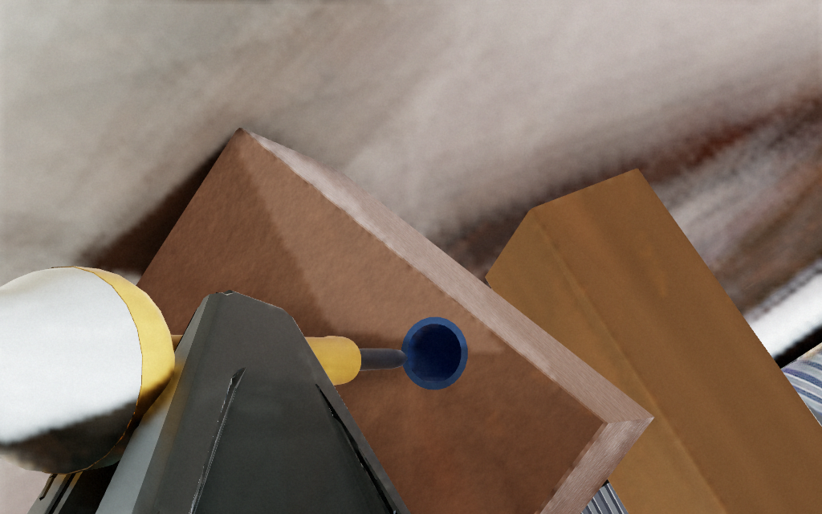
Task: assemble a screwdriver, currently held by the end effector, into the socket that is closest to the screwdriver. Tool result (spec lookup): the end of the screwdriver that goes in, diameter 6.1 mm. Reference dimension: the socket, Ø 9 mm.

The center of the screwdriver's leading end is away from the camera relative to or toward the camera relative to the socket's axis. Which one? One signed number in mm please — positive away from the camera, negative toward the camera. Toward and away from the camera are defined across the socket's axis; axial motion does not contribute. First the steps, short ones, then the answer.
Leading end at (405, 358), socket at (433, 353)
Gap along the axis ≈ 4.7 mm
Pushed straight in, it lands at (418, 359)
Its miss has a component of 14.7 px away from the camera
Scale that way ≈ 5.97 px/mm
Offset = 14.7 / 5.97 = 2.5 mm
Answer: 2.5

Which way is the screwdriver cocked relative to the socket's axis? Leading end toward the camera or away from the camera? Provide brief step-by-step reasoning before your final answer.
Leading end at (405, 358)
50 mm back along its center line: (204, 364)
If it were straight, that would be at (192, 342)
The difference has a component of 13.7 px toward the camera
At about 8.13 px/mm, that's 13.7 / 8.13 = 1.7 mm
Its back end leans asin(1.7 / 50) = 2° that way, so its leading end points away from the camera
Answer: Away

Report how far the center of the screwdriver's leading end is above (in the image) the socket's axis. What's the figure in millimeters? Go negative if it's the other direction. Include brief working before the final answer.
Leading end at (405, 358), socket at (433, 353)
Gap along the axis ≈ 4.7 mm
Pushed straight in, it lands at (418, 359)
Its miss has a component of 7.2 px down in the image
Scale that way ≈ 6.58 px/mm
Offset = 7.2 / 6.58 = 1.1 mm
Answer: -1.1

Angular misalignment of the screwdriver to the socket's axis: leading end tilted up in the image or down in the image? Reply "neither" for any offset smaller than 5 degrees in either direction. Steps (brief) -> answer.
Leading end at (405, 358)
50 mm back along its center line: (204, 364)
If it were straight, that would be at (192, 342)
The difference has a component of 21.1 px down in the image
At about 10.15 px/mm, that's 21.1 / 10.15 = 2.1 mm
Its back end leans asin(2.1 / 50) = 2° that way, so its leading end points up in the image
Answer: neither

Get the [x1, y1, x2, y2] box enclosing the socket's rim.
[407, 323, 461, 382]

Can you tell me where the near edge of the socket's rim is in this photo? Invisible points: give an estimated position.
(461, 355)

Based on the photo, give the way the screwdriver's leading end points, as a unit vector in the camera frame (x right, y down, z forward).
[0.39, 0.09, 0.92]
